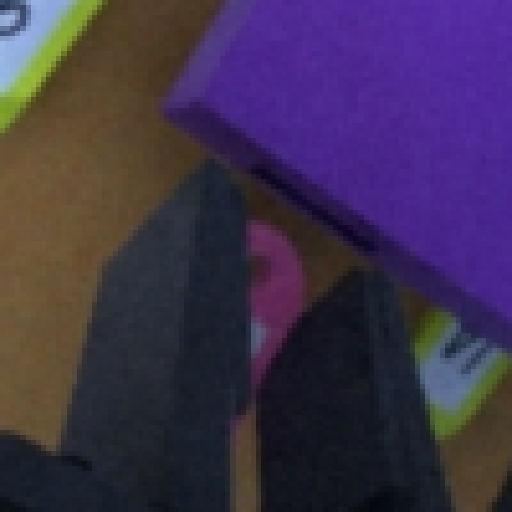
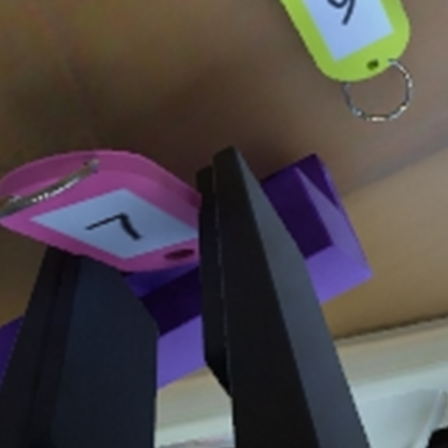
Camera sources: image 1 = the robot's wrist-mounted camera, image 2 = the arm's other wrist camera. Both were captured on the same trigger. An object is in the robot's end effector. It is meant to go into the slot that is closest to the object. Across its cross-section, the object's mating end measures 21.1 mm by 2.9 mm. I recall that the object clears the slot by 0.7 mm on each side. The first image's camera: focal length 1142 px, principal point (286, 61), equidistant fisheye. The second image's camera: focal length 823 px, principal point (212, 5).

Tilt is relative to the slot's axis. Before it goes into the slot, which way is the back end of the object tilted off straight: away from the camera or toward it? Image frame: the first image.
The back end is tilted 4° away from the camera.
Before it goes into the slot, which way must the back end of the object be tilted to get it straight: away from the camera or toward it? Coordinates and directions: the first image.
The back end must be tilted 4° toward the camera.
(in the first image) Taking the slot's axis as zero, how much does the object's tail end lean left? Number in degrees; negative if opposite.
+1
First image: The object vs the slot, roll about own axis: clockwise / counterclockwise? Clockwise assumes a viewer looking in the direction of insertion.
Clockwise
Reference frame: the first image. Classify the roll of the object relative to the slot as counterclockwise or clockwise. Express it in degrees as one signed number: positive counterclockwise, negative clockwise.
-12
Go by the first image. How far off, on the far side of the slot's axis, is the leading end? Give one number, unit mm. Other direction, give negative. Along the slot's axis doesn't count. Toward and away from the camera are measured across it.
-3.5
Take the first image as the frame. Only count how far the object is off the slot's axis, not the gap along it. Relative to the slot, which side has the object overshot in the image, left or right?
Left
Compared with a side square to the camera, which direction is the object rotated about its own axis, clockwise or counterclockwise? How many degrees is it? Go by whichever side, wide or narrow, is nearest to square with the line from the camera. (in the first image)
34 deg clockwise
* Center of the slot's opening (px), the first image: (315, 210)
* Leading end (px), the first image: (273, 230)
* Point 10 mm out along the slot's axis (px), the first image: (283, 269)
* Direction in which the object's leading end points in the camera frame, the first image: [0.48, -0.82, 0.31]
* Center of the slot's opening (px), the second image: (177, 263)
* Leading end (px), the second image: (193, 253)
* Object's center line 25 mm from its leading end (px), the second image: (127, 219)
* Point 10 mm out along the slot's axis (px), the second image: (155, 255)
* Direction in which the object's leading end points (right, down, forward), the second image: [0.36, 0.44, 0.82]
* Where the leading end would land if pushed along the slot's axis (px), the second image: (205, 258)
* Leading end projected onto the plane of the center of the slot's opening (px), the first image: (294, 191)
